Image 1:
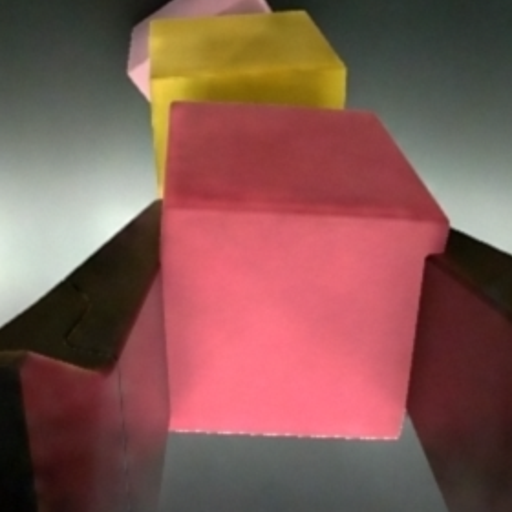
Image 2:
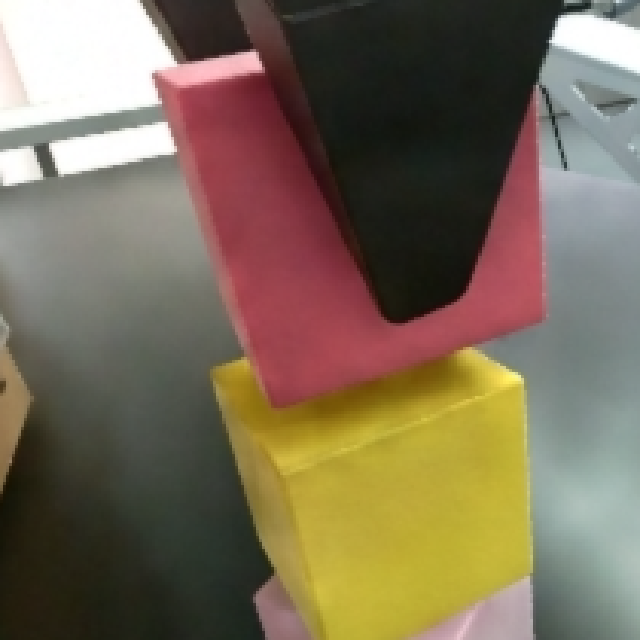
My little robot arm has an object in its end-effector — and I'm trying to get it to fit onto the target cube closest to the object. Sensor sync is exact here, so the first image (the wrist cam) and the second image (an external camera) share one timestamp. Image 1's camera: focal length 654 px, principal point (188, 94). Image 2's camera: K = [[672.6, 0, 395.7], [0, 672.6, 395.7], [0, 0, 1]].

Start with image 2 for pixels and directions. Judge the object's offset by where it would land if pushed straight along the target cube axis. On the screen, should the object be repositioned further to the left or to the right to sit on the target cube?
It should be repositioned further to the left.
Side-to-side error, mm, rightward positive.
3.6 mm
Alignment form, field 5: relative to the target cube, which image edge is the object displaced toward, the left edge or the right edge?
Right edge
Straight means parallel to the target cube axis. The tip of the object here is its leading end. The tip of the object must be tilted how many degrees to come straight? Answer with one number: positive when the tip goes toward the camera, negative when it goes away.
+3°
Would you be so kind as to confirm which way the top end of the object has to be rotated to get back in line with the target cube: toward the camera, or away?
Away
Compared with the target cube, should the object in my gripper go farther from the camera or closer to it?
It should go closer to the camera.
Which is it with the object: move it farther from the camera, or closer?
Move it closer to the camera, 2.6 mm.
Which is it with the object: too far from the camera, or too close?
Too far from the camera, 2.6 mm.
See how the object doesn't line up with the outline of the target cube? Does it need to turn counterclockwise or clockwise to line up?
counterclockwise
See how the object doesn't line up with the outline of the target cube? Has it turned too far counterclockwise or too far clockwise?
clockwise
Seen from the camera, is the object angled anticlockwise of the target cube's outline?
No
